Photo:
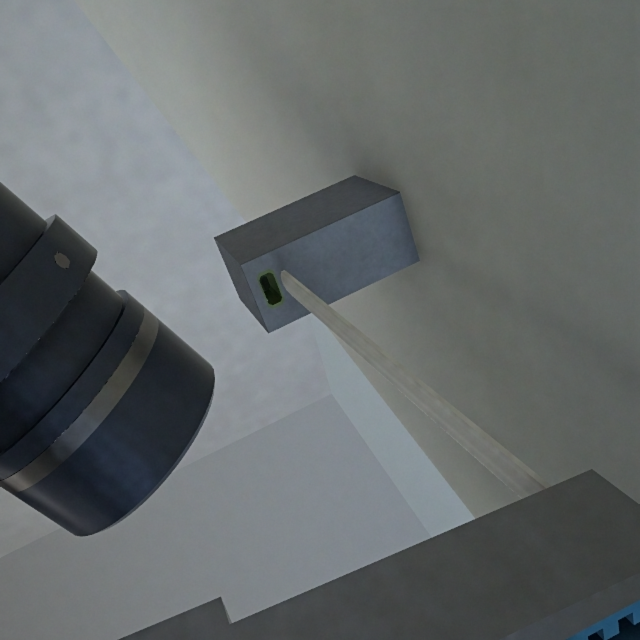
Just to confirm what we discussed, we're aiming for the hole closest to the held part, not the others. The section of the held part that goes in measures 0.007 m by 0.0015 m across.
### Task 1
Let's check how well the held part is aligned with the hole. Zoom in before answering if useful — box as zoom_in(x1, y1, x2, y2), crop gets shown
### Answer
zoom_in(250, 230, 350, 330)
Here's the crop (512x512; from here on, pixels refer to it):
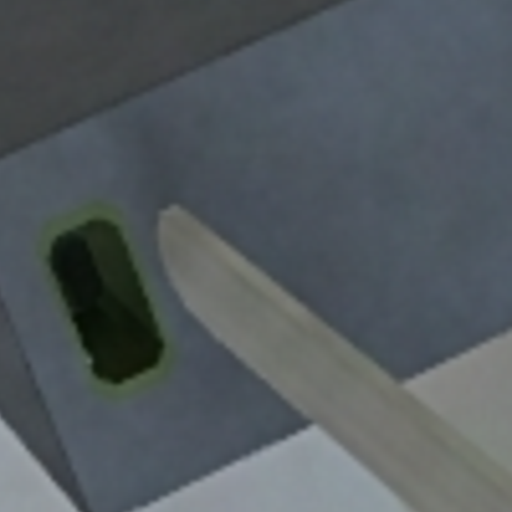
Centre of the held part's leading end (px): (173, 250)
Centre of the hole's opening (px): (107, 302)
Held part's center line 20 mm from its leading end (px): (293, 352)
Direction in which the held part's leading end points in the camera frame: [-0.36, -0.32, 0.88]
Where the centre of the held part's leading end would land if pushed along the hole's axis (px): (149, 228)
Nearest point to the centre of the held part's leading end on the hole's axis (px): (130, 324)
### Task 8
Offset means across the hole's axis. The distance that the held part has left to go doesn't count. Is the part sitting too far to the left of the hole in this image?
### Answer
No
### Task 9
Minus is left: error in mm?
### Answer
2.7 mm
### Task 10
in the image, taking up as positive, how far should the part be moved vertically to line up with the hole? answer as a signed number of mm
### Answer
-4.2 mm
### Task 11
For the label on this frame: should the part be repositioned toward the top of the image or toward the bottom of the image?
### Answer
Bottom
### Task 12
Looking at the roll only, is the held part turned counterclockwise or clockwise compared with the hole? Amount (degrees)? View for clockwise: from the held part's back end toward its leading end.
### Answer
3.6° clockwise
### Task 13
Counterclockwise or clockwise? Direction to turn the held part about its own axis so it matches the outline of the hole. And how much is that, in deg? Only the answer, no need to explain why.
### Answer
3.6° counterclockwise
